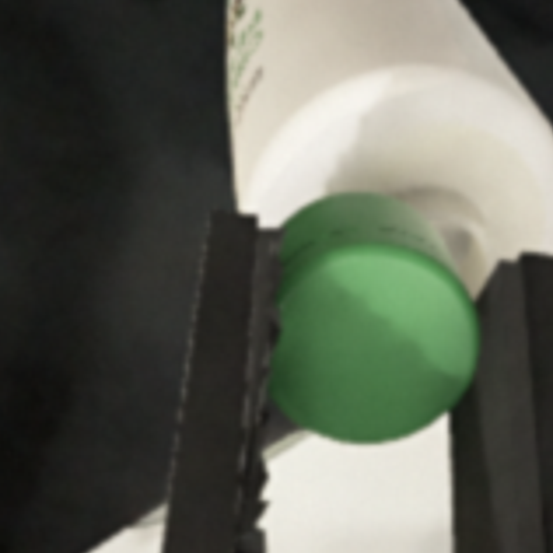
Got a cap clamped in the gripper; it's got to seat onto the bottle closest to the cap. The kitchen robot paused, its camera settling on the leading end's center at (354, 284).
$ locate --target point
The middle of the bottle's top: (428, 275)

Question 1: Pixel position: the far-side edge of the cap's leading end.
(383, 366)
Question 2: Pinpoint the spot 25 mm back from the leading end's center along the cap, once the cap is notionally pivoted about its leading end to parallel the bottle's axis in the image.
(377, 373)
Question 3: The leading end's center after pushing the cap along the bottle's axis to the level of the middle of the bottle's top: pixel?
(341, 236)
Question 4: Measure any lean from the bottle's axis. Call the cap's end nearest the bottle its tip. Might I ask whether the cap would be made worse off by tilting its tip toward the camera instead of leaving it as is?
No
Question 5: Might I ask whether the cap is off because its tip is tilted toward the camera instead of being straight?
No
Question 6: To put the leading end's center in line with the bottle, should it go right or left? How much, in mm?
Right, 12.6 mm
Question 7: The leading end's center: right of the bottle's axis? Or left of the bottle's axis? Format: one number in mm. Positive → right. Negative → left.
-12.6
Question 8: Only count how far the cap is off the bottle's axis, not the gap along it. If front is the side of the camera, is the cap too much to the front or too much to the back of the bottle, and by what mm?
Too much to the front, 13.5 mm.
